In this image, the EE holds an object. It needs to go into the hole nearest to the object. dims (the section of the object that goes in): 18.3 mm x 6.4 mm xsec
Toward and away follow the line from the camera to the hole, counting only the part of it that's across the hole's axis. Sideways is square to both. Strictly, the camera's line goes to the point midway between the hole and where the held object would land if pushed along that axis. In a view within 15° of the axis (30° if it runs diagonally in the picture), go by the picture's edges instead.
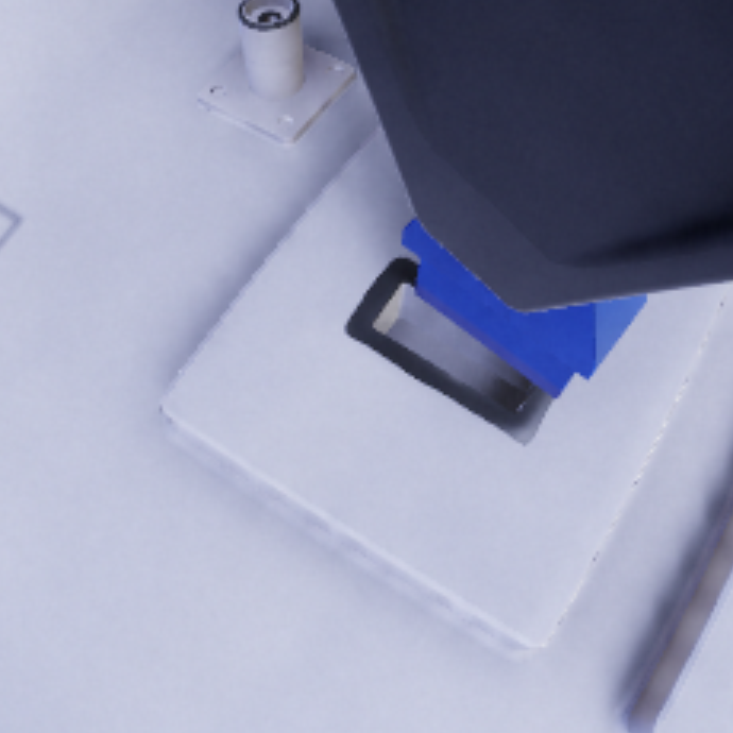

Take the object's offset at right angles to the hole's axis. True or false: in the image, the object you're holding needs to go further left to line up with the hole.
True
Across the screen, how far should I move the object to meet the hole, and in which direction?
3.4 mm to the left
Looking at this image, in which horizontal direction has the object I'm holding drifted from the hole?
To the right.
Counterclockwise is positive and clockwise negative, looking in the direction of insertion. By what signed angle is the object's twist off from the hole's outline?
-7°
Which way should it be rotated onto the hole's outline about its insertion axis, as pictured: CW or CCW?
CCW
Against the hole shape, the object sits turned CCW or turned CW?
CW
